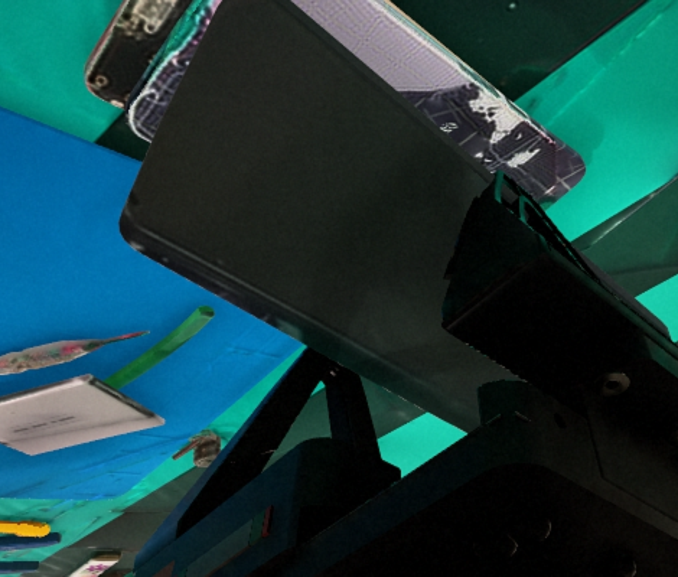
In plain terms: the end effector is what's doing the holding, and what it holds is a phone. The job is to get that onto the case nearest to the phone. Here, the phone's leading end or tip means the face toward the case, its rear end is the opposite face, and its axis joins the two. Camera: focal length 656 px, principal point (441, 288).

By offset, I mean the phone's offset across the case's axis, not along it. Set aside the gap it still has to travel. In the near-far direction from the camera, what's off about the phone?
It's too near the camera.
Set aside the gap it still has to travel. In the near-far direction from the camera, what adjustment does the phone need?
Move it farther from the camera.
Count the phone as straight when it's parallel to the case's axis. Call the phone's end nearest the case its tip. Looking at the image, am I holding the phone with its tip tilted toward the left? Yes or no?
No
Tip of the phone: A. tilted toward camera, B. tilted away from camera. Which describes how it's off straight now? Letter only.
B
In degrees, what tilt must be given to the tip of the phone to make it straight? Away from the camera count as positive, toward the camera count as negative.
-16°
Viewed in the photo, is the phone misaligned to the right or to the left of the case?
Left
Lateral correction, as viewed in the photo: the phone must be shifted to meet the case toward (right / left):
Right
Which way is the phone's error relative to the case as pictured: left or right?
Left
